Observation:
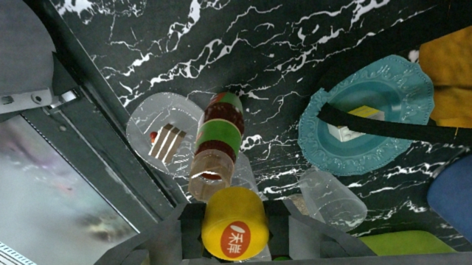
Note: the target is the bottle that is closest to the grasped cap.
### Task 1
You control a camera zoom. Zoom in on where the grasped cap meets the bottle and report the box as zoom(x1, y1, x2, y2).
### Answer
zoom(130, 95, 300, 265)
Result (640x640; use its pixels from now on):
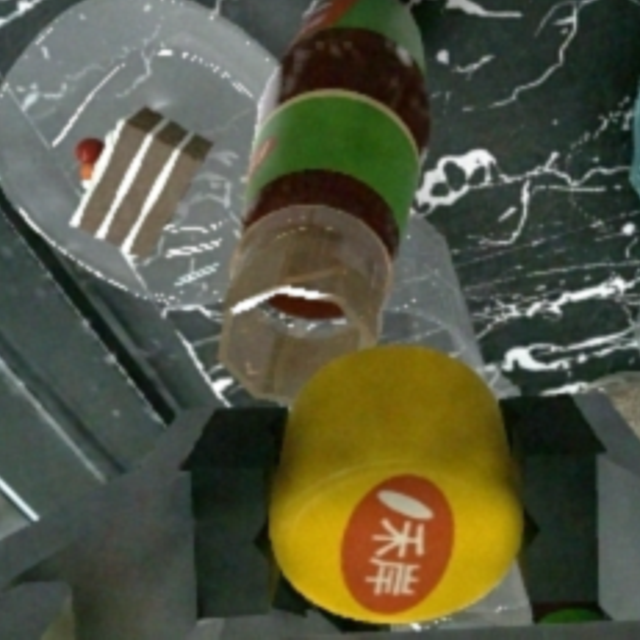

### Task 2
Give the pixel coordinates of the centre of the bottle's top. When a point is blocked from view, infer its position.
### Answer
[296, 349]

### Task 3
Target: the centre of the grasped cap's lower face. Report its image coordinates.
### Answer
[395, 431]

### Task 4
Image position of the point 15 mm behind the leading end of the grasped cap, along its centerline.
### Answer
[397, 531]

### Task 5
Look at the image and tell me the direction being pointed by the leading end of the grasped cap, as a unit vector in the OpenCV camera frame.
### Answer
[-0.02, -0.34, 0.94]

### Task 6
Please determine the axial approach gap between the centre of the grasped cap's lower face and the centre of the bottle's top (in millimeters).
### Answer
11 mm

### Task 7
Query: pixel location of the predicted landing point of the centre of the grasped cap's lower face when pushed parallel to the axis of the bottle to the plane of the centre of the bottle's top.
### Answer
[395, 373]

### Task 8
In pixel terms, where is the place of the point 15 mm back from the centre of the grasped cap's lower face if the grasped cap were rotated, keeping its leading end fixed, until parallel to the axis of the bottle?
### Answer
[394, 538]

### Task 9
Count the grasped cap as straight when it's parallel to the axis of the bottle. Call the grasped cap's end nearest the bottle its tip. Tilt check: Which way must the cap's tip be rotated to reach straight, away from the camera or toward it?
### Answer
The tip must be rotated 5° toward the camera.

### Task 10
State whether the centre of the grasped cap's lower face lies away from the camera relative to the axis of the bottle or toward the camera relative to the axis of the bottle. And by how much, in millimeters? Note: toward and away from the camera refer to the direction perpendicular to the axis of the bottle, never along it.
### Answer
away, 3 mm
